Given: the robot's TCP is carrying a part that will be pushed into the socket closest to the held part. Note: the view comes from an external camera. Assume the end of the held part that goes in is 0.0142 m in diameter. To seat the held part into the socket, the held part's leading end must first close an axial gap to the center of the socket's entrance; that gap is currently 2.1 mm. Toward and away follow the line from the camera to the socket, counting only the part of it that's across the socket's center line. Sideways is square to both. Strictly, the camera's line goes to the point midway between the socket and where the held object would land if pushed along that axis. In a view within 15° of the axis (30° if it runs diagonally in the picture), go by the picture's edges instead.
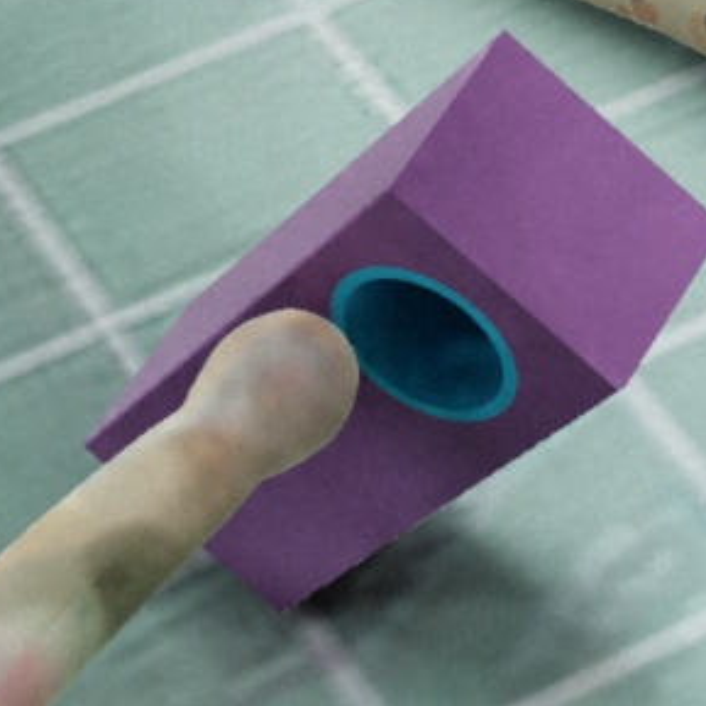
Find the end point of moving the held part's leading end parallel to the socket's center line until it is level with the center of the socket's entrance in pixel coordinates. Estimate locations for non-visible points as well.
[340, 320]
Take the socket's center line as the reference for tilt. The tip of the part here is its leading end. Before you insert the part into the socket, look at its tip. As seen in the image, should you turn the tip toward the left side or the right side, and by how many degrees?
The left side, 7 degrees
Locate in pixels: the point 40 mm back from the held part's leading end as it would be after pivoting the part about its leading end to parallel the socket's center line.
[121, 628]
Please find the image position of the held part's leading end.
[330, 335]
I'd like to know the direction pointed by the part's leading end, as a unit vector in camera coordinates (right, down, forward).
[0.59, -0.61, 0.52]
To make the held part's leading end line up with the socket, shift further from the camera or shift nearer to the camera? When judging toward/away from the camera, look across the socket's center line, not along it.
nearer
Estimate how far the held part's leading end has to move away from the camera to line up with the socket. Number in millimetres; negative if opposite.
-4.5
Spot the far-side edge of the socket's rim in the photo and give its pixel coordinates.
[392, 386]
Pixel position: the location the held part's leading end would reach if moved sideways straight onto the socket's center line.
[412, 360]
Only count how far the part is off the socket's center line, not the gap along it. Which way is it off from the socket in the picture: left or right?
Left
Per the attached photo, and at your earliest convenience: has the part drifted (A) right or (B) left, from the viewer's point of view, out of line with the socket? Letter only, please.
B
